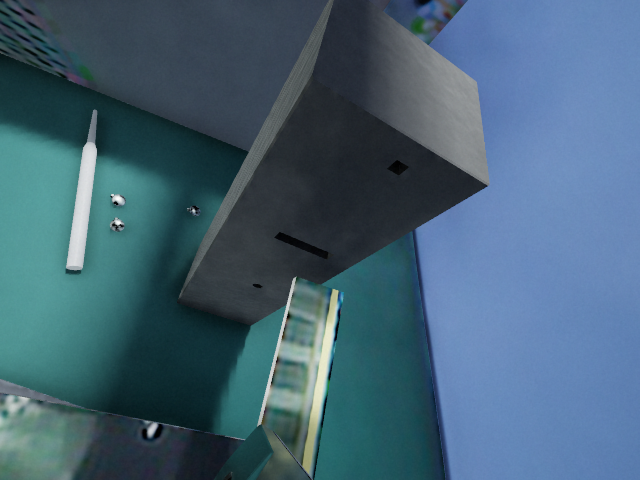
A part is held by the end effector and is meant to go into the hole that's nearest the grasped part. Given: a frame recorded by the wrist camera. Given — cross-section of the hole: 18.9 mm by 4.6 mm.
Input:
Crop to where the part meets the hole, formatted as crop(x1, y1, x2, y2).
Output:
crop(170, 110, 540, 480)
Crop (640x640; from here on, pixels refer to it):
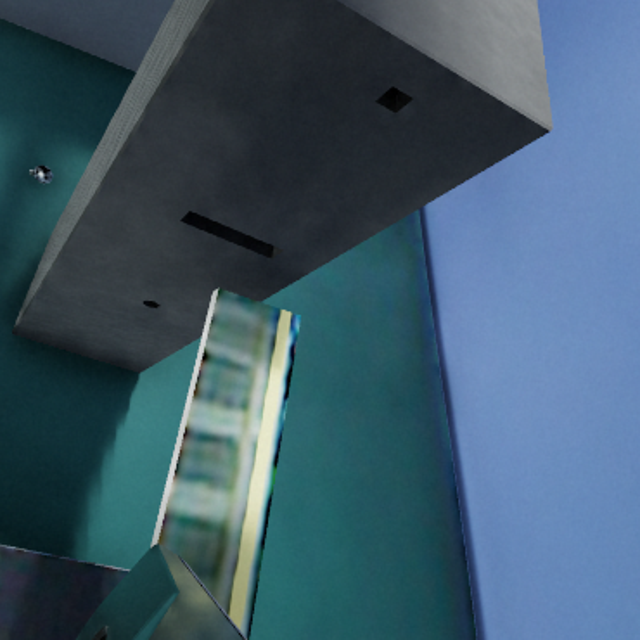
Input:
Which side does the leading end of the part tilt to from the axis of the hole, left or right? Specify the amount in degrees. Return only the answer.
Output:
0.8° right
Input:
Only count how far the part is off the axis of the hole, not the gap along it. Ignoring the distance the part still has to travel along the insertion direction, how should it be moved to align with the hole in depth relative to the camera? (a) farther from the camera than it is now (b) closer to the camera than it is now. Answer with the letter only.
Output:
b
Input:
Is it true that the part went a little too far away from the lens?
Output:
Yes
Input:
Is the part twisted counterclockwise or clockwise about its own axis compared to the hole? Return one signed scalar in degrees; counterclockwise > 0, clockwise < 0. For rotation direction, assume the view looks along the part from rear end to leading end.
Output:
1.6
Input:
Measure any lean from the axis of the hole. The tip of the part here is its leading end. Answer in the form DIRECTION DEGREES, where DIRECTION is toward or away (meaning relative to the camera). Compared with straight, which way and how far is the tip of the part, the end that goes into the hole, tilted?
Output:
toward 2.9
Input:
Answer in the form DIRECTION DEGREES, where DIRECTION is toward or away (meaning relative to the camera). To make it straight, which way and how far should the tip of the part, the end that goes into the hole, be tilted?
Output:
away 2.9
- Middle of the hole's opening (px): [232, 235]
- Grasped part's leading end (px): [257, 303]
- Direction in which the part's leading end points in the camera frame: [0.18, -0.87, 0.47]
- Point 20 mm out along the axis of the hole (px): [209, 341]
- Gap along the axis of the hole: 8.3 mm
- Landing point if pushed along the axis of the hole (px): [264, 263]
